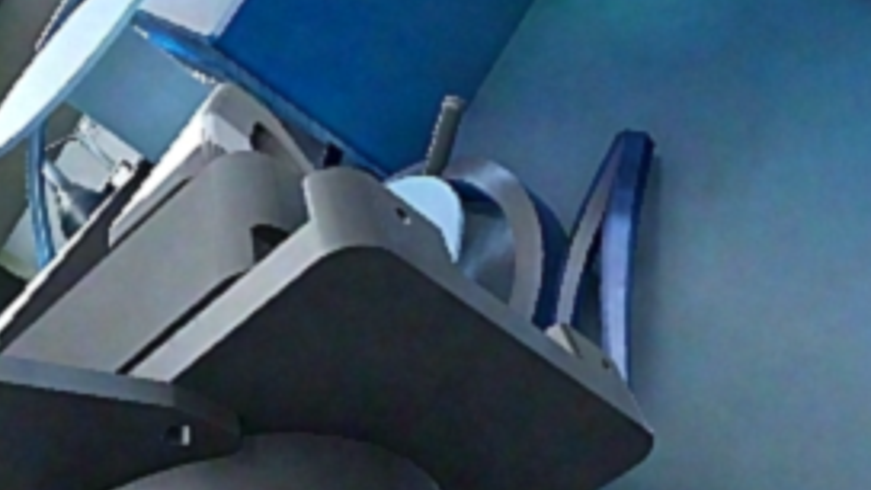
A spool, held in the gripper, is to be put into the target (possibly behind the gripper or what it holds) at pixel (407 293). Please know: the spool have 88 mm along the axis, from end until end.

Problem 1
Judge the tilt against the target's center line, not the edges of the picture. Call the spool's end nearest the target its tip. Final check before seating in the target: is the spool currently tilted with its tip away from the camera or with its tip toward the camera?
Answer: It is tilted with its tip 9° toward the camera.
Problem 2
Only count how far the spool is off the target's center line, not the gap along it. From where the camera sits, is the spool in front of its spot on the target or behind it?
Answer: behind
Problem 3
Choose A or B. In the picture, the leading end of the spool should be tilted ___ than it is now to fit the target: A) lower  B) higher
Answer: B
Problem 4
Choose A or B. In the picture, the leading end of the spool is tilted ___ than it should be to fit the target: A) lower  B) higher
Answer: A
